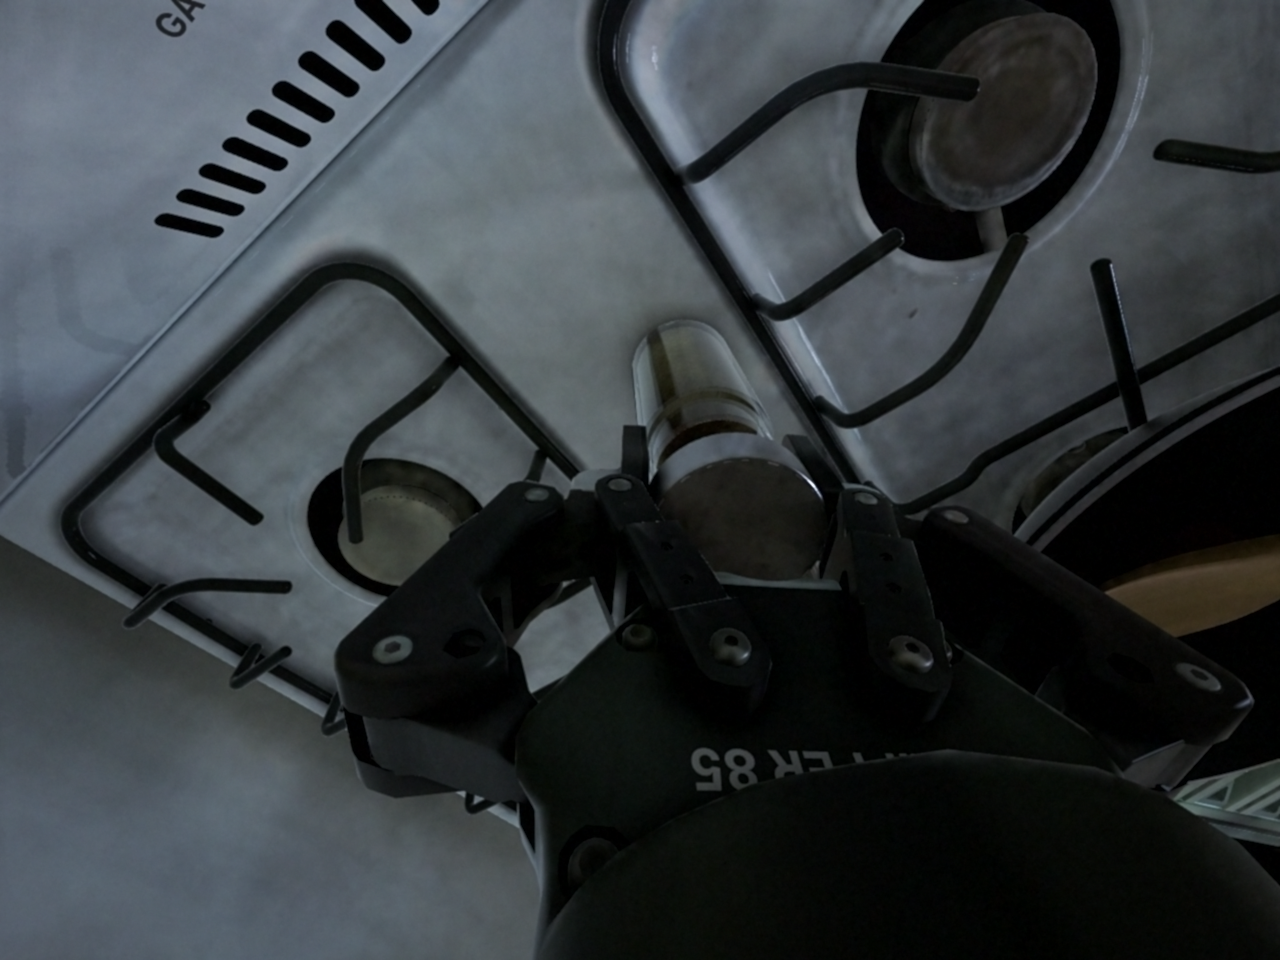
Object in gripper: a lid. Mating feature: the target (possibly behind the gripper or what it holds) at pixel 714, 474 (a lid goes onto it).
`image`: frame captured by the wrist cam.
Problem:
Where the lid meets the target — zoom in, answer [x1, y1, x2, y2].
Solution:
[580, 370, 830, 620]
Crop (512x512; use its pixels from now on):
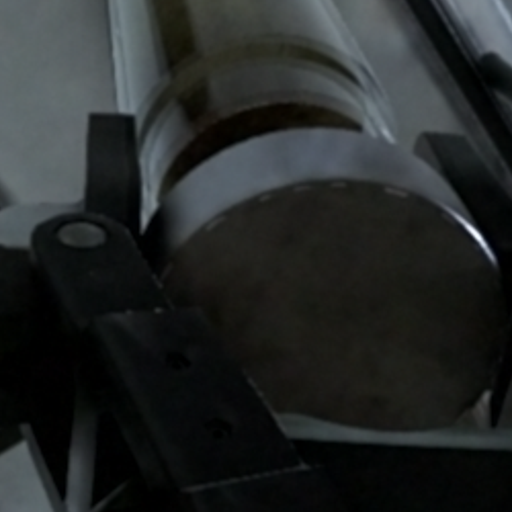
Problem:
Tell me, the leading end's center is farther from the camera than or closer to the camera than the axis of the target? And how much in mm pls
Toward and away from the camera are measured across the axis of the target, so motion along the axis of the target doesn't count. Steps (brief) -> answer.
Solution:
Leading end at (301, 285), target at (276, 213)
Gap along the axis ≈ 20.7 mm
Pushed straight on, it lands at (274, 203)
Its miss has a component of 9.6 px closer to the camera
Scale that way ≈ 5.8 px/mm
Offset = 9.6 / 5.8 = 1.7 mm
Final answer: 1.7 mm closer
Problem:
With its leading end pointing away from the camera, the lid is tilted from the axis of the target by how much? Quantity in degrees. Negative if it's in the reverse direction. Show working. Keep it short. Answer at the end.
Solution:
Leading end at (301, 285)
10 mm back along its center line: (315, 328)
If it were straight, that would be at (316, 333)
The difference has a component of 4.6 px closer to the camera
At about 6.45 px/mm, that's 4.6 / 6.45 = 0.7 mm
Its tail end leans asin(0.7 / 10) = 4° that way, so its leading end points farther from the camera
Final answer: +4
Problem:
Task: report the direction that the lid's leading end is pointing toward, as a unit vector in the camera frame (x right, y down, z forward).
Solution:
[-0.03, -0.47, 0.88]
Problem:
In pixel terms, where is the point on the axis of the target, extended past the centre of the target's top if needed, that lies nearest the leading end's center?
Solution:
(302, 296)
